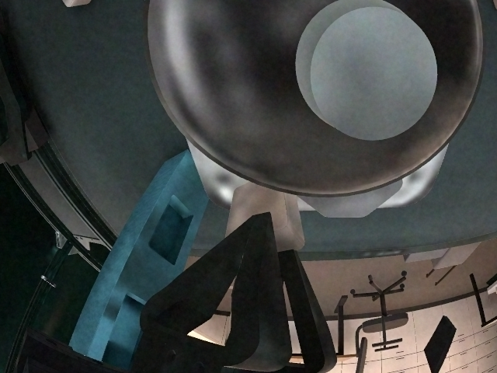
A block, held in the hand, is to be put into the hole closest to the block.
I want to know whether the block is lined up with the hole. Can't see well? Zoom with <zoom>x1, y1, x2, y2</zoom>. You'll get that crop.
<zoom>100, 110, 360, 370</zoom>
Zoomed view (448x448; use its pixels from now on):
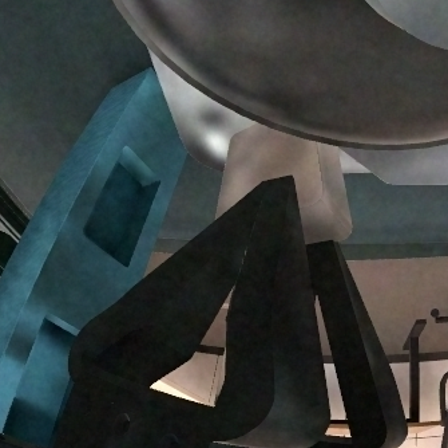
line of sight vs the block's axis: 59°
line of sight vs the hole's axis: 42°
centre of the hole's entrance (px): (125, 203)
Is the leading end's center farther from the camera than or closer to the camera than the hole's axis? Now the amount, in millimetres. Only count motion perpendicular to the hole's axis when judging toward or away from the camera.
12.4 mm farther
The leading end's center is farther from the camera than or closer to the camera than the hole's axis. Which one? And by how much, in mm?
12.4 mm farther
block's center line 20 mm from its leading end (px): (288, 177)
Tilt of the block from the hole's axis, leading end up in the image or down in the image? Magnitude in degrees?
4° down
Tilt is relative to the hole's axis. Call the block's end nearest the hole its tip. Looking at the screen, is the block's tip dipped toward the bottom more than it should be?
Yes
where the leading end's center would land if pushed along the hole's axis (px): (150, 214)
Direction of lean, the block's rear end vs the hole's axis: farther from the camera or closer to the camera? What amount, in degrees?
0°
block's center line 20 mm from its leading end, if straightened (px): (289, 180)
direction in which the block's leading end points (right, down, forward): [-0.83, 0.34, 0.43]
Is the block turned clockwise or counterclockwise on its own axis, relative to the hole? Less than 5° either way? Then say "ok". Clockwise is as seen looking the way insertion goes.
ok
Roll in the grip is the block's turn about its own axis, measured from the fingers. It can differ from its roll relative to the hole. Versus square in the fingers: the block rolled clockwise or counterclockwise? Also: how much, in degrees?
1° counterclockwise
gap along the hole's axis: 44.6 mm
